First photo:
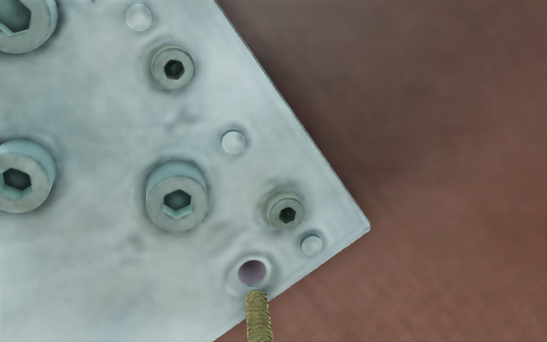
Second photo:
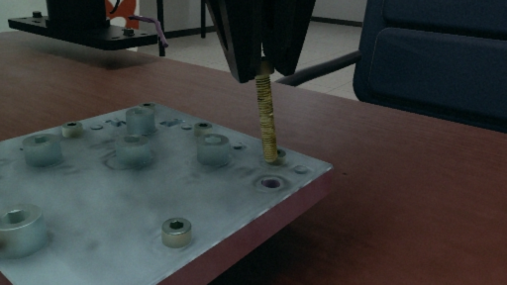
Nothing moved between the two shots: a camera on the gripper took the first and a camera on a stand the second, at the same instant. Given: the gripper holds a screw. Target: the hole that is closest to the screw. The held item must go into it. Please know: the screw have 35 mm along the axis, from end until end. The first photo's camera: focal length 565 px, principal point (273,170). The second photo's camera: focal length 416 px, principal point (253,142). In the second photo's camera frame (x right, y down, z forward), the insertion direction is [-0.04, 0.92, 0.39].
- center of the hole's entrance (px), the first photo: (252,273)
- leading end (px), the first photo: (256,296)
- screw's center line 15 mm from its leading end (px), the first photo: (260,335)
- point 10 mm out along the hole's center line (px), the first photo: (260,297)
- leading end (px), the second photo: (271,160)
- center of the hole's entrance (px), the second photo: (271,182)
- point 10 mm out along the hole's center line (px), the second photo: (273,157)
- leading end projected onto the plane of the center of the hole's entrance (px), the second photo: (269,183)
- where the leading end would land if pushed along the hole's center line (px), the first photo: (249,274)
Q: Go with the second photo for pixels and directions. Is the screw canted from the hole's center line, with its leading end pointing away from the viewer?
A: no
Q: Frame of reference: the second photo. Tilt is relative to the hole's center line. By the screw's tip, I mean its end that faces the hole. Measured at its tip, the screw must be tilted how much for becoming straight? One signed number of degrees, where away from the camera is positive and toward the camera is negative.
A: +2°
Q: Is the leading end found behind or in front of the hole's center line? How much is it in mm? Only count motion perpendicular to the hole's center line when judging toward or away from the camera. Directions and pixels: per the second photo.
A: in front, 1 mm
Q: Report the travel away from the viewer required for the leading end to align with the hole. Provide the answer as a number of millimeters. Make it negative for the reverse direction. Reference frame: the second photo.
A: 1
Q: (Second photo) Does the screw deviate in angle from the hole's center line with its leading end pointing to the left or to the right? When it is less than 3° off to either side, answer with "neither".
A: right
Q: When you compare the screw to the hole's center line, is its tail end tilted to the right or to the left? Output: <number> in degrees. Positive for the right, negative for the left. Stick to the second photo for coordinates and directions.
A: -9
